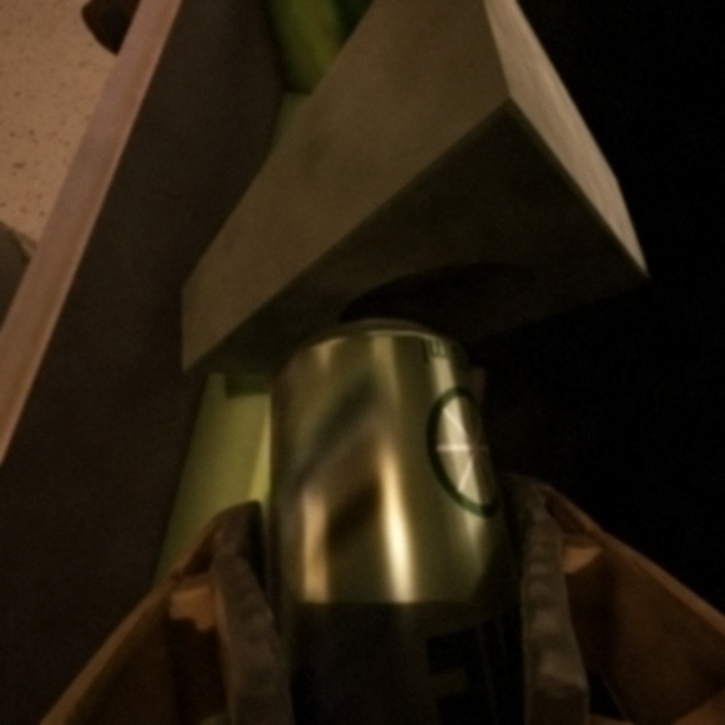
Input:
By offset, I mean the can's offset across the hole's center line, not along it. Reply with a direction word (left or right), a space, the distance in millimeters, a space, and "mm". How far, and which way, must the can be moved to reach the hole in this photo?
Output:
right 25 mm
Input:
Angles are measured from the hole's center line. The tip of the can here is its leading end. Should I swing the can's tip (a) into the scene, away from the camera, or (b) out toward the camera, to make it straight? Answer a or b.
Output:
b
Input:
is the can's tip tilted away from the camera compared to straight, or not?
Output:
yes
